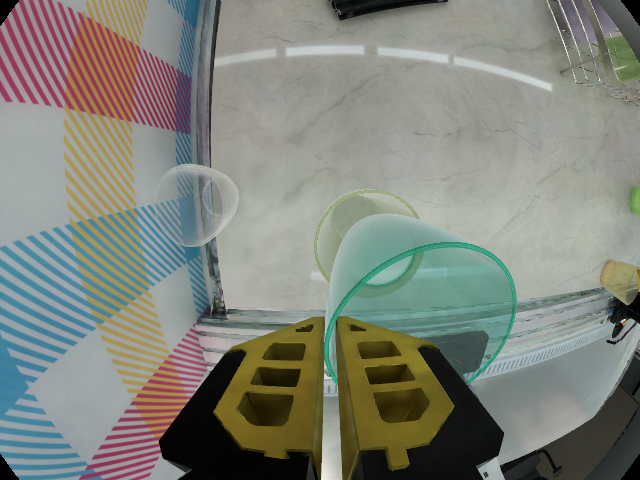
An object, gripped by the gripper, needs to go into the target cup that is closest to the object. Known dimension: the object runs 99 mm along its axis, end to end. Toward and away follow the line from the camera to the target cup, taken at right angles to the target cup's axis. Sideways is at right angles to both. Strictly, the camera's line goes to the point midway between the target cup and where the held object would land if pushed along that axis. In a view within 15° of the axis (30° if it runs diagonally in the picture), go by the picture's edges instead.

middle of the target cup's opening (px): (371, 247)
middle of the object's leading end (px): (378, 251)
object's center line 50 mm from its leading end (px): (397, 284)
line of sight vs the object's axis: 23.3 degrees
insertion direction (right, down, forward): [0.03, -0.25, 0.97]
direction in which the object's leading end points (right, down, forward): [0.01, -0.30, 0.95]
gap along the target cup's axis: 2.9 mm
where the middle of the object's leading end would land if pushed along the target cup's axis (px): (378, 249)
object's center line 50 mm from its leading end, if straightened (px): (396, 279)

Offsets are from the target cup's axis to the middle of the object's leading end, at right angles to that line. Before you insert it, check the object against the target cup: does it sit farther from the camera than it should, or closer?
Farther

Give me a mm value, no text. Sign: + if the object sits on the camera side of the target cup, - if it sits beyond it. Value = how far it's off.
-3.8

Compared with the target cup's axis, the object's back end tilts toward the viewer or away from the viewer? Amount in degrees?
away, 3.1 degrees
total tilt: 3.1 degrees
